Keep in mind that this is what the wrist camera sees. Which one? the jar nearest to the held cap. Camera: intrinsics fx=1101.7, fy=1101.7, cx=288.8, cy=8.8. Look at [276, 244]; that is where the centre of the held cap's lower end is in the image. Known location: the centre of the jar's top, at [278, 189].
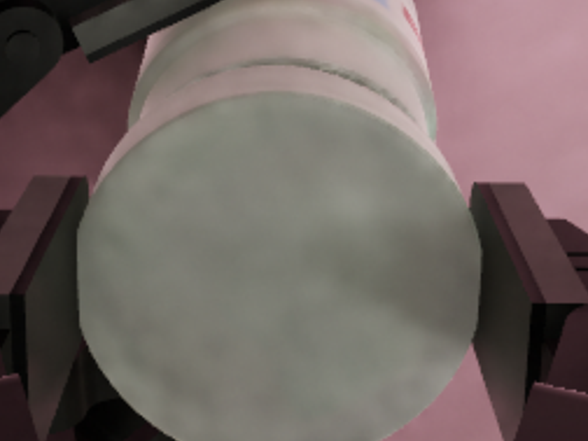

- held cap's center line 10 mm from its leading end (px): [275, 277]
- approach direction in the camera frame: [0.01, -0.46, 0.89]
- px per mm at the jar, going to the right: 6.7
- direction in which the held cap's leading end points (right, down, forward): [0.01, -0.24, 0.97]
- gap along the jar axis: 8.3 mm
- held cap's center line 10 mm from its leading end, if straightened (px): [275, 292]
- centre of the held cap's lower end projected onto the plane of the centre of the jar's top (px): [277, 208]

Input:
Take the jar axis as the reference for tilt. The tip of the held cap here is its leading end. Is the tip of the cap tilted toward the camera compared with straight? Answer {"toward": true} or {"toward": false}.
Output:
{"toward": false}

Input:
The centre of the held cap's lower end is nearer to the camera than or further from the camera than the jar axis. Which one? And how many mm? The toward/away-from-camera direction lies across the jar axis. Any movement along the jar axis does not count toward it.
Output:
further, 3.6 mm

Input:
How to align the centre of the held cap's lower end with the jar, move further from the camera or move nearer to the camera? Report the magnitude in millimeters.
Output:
nearer, 3.6 mm
